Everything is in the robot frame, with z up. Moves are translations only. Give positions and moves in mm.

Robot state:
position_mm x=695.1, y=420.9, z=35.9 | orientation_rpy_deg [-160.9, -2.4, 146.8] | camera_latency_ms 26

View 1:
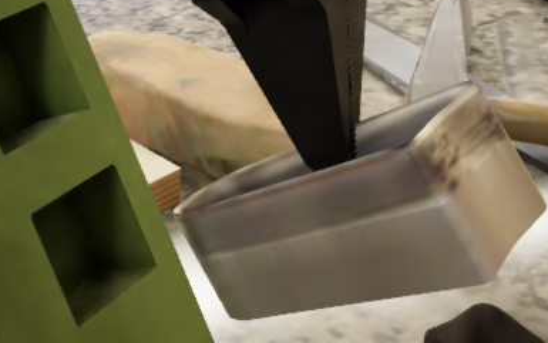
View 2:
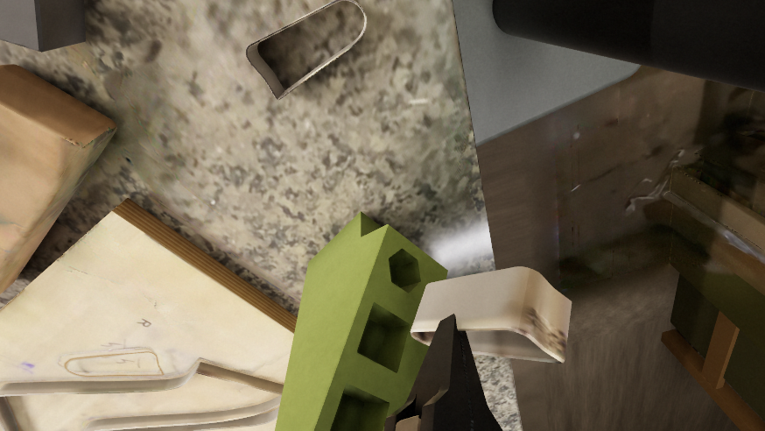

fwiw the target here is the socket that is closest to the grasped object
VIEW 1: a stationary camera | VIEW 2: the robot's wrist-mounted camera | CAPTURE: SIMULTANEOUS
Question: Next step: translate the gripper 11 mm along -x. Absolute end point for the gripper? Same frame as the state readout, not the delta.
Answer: x=684.1, y=420.9, z=35.9
